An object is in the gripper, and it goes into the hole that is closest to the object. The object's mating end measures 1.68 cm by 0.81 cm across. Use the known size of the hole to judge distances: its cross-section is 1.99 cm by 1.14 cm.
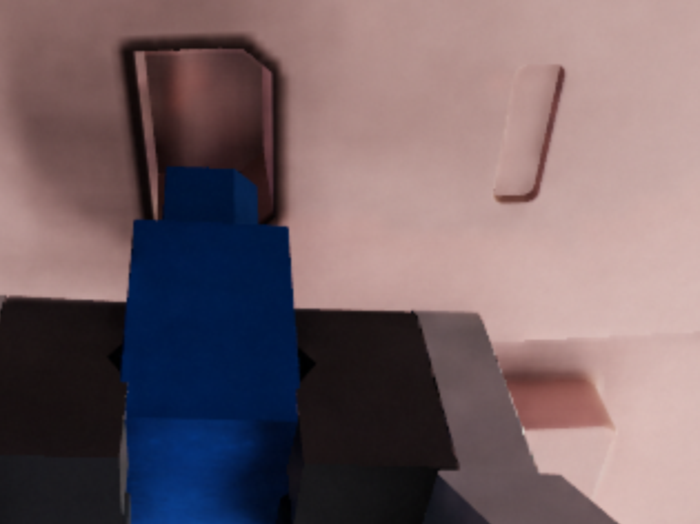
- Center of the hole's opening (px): x=209, y=152
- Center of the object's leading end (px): x=209, y=233
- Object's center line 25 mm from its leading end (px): x=204, y=486
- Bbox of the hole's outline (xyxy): [136, 50, 274, 241]
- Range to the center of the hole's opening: 8.2 cm
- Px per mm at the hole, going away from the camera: 9.5
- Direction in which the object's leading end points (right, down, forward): [0.01, -0.77, 0.64]
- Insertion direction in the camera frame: [-0.03, -0.64, 0.77]
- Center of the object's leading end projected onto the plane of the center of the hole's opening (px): x=208, y=212
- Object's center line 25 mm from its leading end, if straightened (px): x=215, y=451
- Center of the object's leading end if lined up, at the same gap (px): x=210, y=172
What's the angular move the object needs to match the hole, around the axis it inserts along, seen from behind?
5 degrees counterclockwise
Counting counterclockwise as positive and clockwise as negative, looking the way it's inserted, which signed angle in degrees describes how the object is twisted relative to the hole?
-5°
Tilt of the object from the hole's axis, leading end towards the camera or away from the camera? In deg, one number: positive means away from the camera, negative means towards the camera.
-10
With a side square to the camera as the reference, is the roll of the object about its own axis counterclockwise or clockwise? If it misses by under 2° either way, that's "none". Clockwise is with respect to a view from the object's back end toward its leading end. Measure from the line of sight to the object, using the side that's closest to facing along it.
none
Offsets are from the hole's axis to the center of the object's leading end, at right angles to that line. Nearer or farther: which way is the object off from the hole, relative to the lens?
Farther
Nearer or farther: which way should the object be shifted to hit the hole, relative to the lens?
Nearer
